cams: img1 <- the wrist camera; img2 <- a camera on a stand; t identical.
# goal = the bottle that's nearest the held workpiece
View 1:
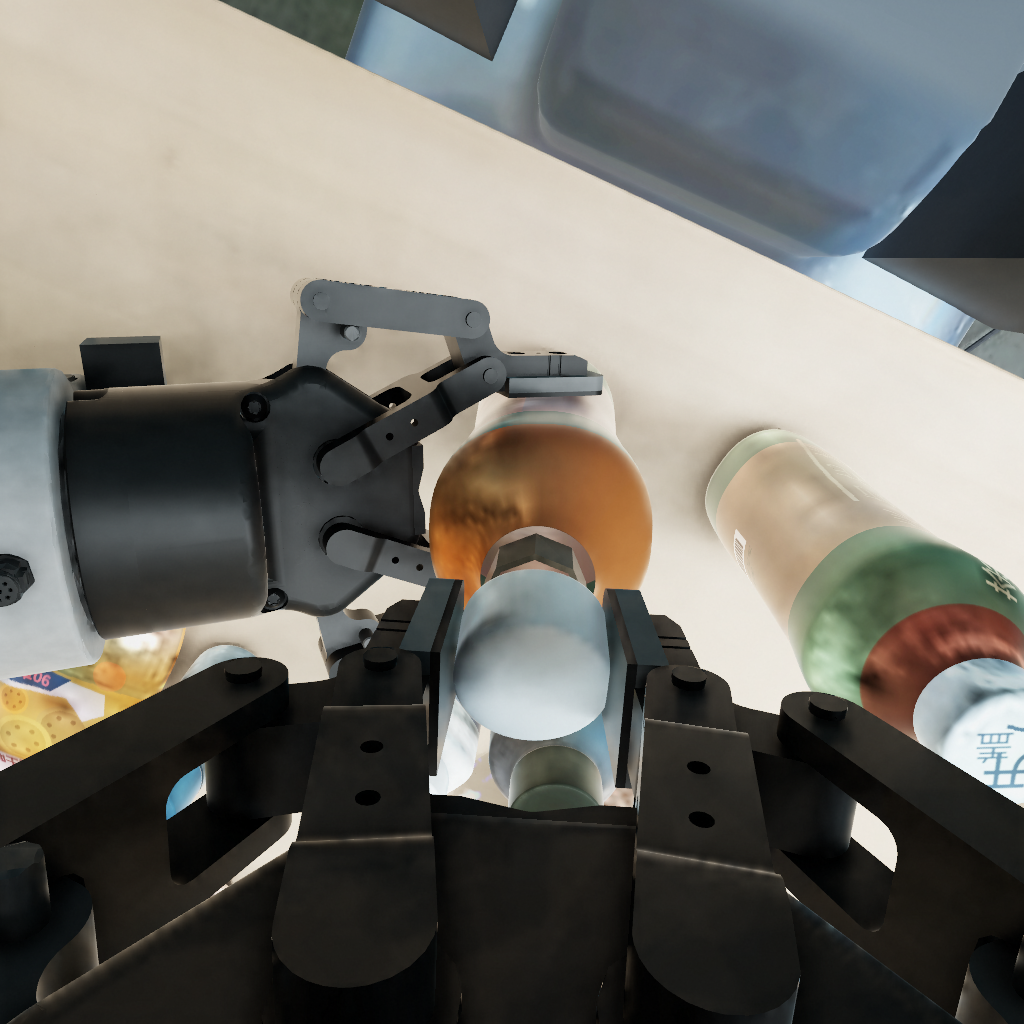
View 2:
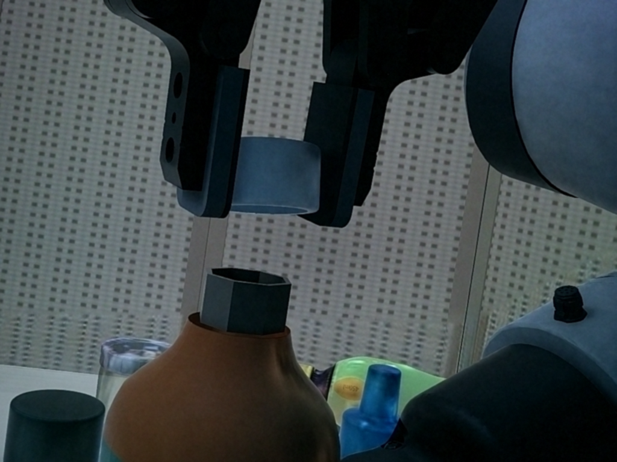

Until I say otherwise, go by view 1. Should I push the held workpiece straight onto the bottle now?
No. Tilt the held workpiece's tail end 12 deg closer to the camera, pivoting on its leading end. Move the held workpiece 0.0035 m farther from the camera. Then push it straight on.
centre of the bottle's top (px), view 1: (534,604)
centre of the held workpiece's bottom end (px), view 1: (534,627)
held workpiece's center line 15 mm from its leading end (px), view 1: (532,677)
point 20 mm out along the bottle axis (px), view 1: (532,645)
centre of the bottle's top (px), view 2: (248,275)
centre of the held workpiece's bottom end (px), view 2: (263,209)
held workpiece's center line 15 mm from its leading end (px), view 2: (265,153)
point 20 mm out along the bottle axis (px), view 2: (259,202)
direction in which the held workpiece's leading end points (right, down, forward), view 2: [-0.03, 1.00, -0.07]
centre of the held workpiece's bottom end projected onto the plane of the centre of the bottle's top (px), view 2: (253,278)
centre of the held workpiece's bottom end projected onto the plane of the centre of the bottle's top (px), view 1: (535,589)

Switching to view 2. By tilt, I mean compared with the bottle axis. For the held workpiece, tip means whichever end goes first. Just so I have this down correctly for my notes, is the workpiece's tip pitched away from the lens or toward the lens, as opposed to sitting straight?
Toward

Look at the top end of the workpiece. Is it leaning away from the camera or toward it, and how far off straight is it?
Away from the camera, 11 degrees

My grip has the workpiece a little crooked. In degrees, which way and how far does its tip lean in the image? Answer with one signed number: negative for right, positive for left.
-6°

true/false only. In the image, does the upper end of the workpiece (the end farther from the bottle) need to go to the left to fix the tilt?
false
